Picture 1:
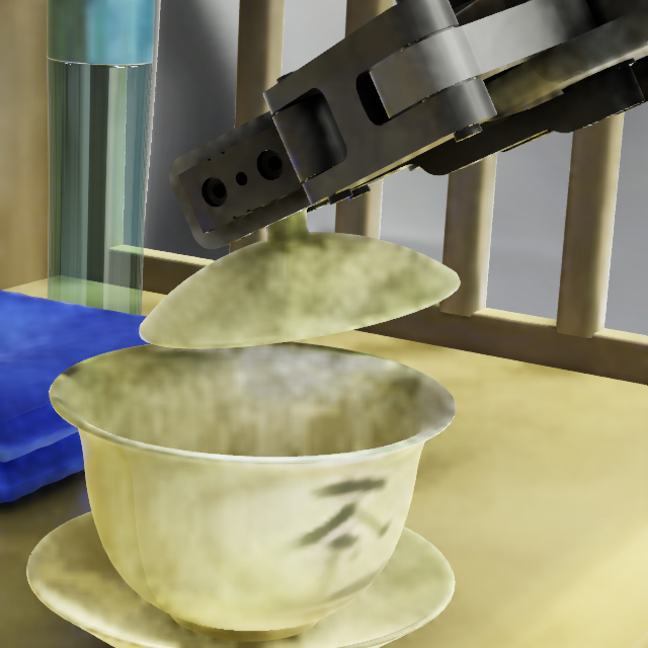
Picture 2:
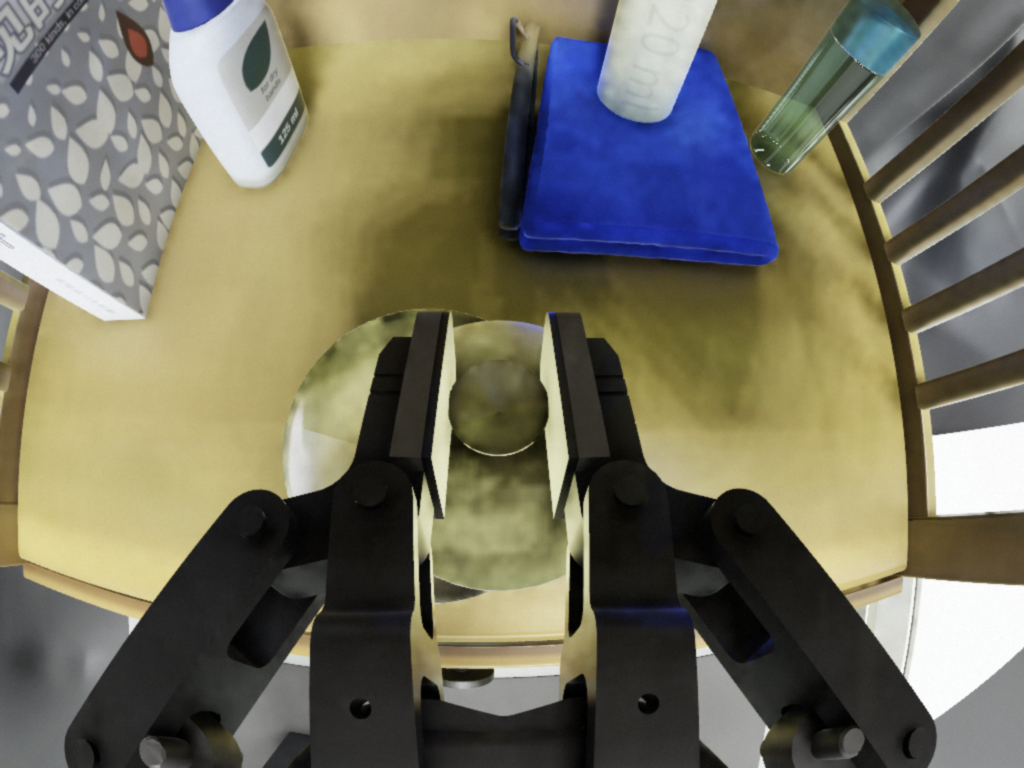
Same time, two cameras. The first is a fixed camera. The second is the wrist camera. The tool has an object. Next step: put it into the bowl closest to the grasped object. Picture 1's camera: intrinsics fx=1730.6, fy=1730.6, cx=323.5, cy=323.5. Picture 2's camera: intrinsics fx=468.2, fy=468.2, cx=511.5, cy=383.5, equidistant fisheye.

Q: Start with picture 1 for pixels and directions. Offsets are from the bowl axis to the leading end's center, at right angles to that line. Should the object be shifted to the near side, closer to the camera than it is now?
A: Yes

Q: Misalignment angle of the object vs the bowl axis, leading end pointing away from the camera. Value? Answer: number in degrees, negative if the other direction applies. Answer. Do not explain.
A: -2.4

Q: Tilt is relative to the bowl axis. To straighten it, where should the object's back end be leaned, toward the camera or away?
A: It should be leaned toward the camera.

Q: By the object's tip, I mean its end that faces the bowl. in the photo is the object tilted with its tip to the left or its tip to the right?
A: right

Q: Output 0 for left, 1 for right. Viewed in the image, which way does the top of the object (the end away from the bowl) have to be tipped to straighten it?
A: 1
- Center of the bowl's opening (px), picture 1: (252, 394)
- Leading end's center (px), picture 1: (299, 306)
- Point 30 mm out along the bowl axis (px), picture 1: (258, 262)
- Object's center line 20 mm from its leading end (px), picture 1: (285, 221)
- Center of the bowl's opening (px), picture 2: (422, 453)
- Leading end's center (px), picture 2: (499, 445)
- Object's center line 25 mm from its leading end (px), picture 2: (498, 411)
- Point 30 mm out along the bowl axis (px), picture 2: (409, 444)
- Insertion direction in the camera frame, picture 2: [-0.09, 0.22, 0.97]
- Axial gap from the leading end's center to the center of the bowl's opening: 15.9 mm
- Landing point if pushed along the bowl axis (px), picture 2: (495, 450)
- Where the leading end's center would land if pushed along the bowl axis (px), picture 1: (296, 372)
